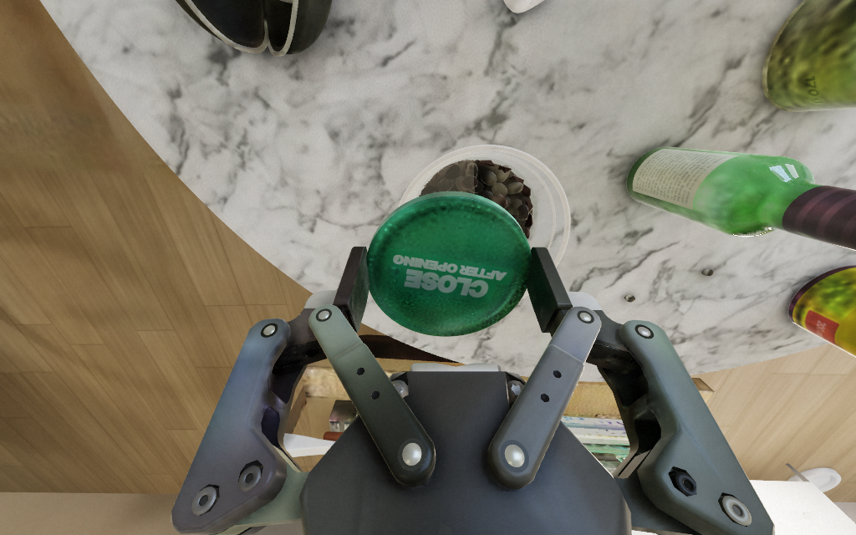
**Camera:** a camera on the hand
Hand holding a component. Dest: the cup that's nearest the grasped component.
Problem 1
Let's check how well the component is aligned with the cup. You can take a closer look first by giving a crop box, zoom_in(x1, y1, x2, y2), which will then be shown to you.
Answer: zoom_in(240, 0, 650, 410)
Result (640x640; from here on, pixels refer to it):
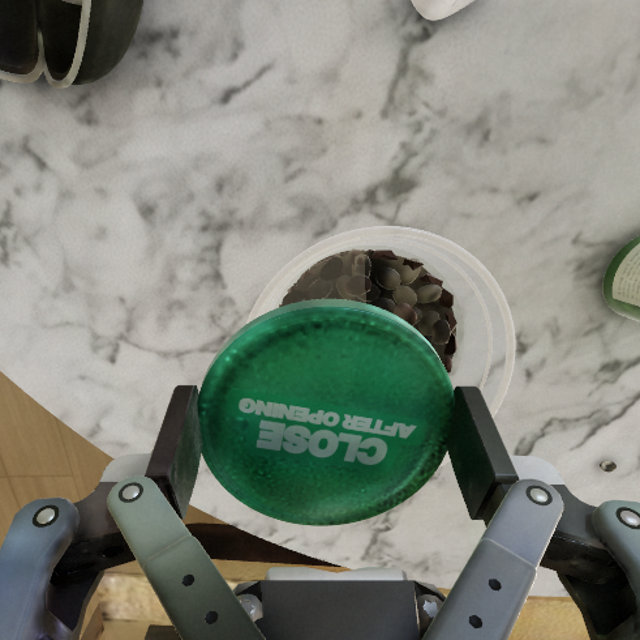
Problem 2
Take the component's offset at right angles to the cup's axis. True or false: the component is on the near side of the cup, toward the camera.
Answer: False
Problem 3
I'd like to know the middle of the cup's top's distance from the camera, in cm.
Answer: 15.8 cm
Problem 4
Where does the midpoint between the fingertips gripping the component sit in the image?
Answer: x=323, y=382
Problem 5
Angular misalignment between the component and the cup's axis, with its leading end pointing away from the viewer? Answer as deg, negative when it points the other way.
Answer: -6
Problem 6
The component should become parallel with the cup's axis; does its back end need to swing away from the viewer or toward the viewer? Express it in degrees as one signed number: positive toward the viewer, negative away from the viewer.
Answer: 6
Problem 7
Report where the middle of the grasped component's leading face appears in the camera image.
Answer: x=323, y=422
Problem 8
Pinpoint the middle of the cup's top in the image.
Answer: x=375, y=375
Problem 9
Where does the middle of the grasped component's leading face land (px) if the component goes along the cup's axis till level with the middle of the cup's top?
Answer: x=322, y=408
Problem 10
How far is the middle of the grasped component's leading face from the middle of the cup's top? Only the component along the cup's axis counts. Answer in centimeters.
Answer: 1.1 cm
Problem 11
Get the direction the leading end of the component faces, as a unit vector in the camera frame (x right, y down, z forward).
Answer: [0.01, -0.53, 0.85]
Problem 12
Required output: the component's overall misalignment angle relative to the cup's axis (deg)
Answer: 6°
